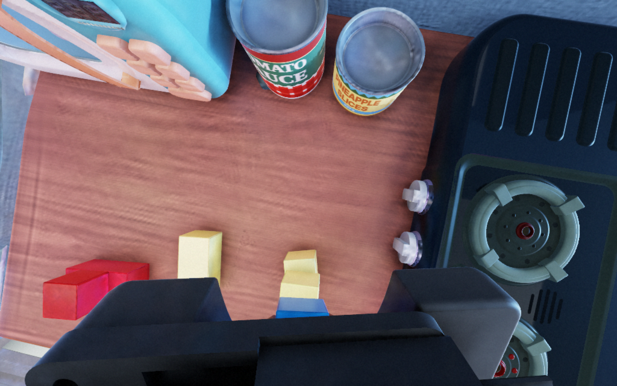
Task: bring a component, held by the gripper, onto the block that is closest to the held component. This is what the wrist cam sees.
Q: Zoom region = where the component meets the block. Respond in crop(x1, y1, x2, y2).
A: crop(260, 260, 360, 360)
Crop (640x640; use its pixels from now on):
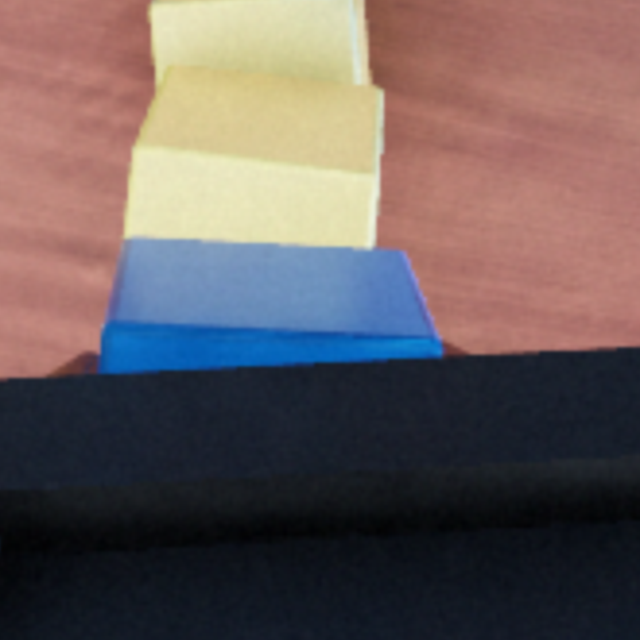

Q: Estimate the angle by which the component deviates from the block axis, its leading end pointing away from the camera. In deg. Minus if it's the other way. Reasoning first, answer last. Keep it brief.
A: Leading end at (256, 388)
10 mm back along its center line: (259, 426)
If it were straight, that would be at (247, 447)
The difference has a component of 21.7 px toward the camera
At about 10.24 px/mm, that's 21.7 / 10.24 = 2.1 mm
Its rear end leans asin(2.1 / 10) = 12° that way, so its leading end points away from the camera
Final answer: 12

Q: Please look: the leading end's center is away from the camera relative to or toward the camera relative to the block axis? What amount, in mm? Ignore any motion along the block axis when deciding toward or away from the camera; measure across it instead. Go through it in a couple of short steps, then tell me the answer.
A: Leading end at (256, 388), block at (244, 276)
Gap along the axis ≈ 29.2 mm
Pushed straight on, it lands at (276, 252)
Its miss has a component of 29.8 px toward the camera
Scale that way ≈ 8.11 px/mm
Offset = 29.8 / 8.11 = 3.7 mm
Final answer: toward, 3.7 mm

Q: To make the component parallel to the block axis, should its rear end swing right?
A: no

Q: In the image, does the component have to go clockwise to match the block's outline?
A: Yes.

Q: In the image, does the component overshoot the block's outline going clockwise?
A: No.

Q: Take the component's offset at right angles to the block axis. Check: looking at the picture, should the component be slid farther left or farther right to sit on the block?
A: Farther left

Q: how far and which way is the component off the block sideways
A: 3.3 mm right
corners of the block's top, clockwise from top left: (127, 144), (382, 171), (360, 409), (106, 380)
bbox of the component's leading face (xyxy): [98, 233, 408, 546]
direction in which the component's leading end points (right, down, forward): [-0.06, 0.17, 0.98]
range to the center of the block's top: 20.5 cm
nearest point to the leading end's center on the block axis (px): (218, 417)
